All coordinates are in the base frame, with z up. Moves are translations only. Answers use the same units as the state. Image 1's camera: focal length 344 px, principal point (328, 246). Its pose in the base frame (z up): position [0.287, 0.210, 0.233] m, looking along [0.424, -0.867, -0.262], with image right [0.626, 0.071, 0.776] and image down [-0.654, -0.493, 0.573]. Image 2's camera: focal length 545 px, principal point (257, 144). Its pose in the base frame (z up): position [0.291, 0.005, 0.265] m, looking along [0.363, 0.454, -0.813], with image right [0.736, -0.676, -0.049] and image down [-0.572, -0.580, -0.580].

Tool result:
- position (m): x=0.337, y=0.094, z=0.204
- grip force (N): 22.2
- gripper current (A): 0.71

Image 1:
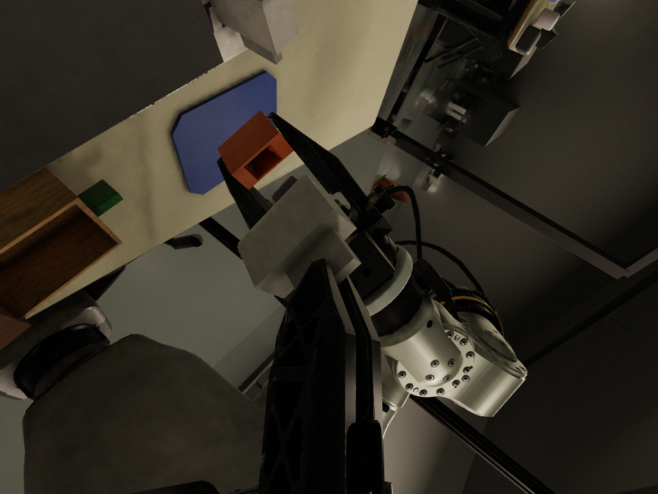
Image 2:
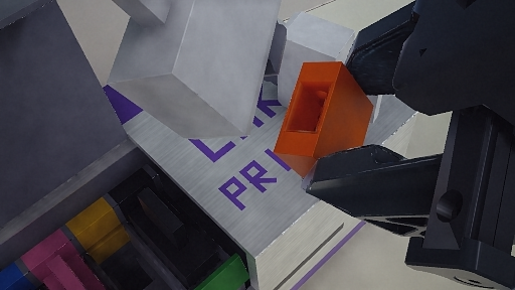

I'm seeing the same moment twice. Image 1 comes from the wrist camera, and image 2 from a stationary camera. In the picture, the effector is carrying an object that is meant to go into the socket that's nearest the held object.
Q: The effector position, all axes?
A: x=0.337, y=0.094, z=0.204

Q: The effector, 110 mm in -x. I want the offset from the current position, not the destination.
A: x=-0.110, y=0.000, z=0.000

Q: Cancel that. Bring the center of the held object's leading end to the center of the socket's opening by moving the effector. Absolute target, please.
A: x=0.345, y=0.088, z=0.182
